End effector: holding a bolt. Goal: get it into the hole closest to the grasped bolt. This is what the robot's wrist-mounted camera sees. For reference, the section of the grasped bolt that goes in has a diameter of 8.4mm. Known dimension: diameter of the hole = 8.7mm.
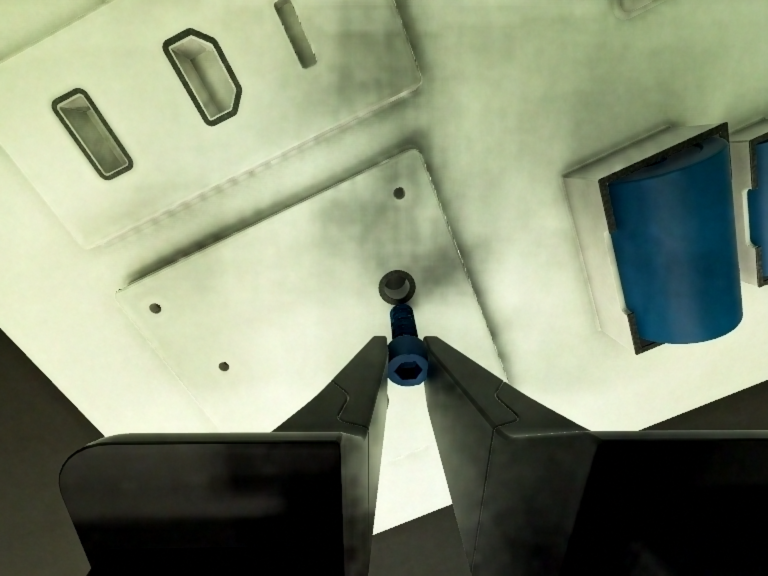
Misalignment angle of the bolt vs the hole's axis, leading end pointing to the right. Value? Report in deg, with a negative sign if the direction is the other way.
5.9

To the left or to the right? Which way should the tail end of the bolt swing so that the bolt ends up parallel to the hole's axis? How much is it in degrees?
right, 5.9°

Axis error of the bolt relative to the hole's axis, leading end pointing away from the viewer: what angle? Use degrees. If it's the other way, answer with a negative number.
-8.7

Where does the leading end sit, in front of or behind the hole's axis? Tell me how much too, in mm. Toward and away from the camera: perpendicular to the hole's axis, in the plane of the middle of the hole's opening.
behind, 8.6 mm

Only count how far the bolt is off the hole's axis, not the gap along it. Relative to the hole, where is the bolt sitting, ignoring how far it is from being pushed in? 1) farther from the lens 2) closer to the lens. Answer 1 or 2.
1
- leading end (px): (401, 312)
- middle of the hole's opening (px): (397, 287)
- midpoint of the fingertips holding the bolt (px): (400, 352)
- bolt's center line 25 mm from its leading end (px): (406, 361)
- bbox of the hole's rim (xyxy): [384, 275, 409, 299]
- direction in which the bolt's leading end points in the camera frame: [-0.02, -0.50, 0.87]
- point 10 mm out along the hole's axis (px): (400, 298)
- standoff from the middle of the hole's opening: 2.1 mm
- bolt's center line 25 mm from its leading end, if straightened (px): (412, 348)
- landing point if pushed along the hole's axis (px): (400, 310)
